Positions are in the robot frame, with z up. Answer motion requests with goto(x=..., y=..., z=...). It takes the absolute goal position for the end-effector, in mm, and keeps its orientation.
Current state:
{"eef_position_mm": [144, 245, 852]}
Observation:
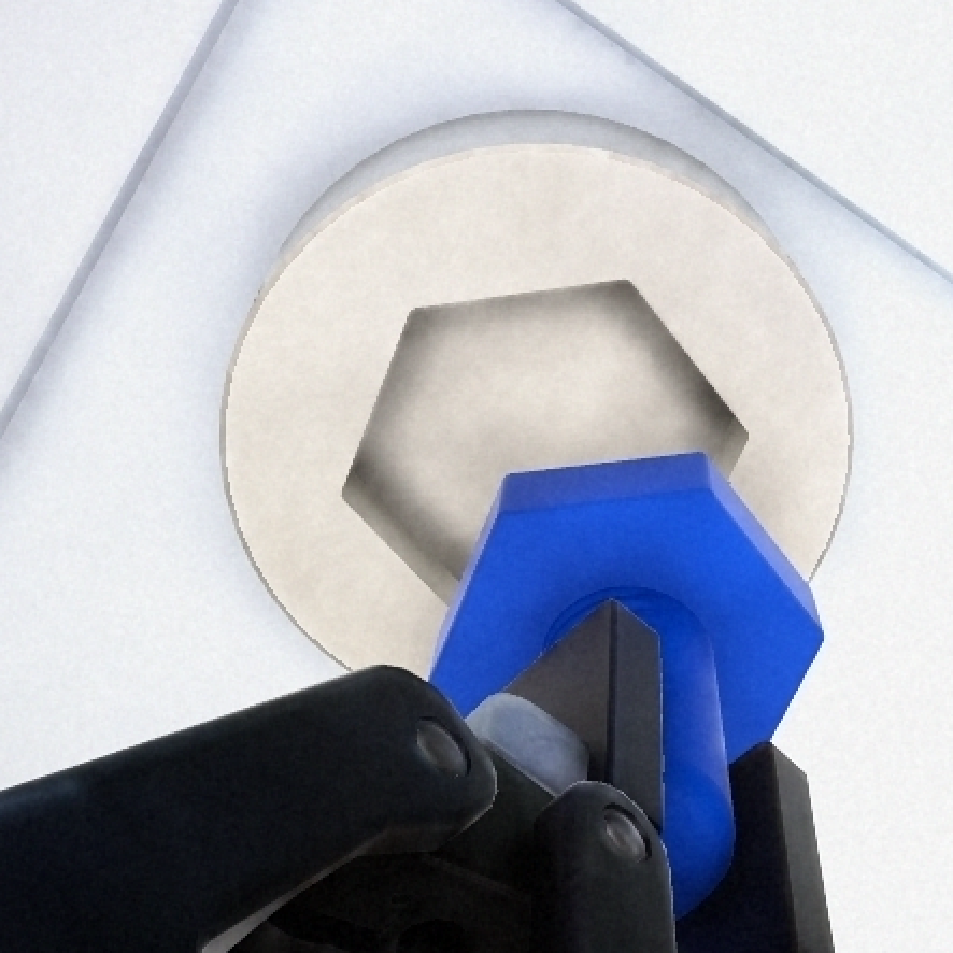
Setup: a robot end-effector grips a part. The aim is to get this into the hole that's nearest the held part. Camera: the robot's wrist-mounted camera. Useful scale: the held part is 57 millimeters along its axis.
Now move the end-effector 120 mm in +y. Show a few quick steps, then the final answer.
Now at [144, 245, 852]
Move by [0, 120, 0]
x: 144 + 0 = 144
y: 245 + 120 = 365
z: 852 + 0 = 852
Final answer: goto(x=144, y=365, z=852)
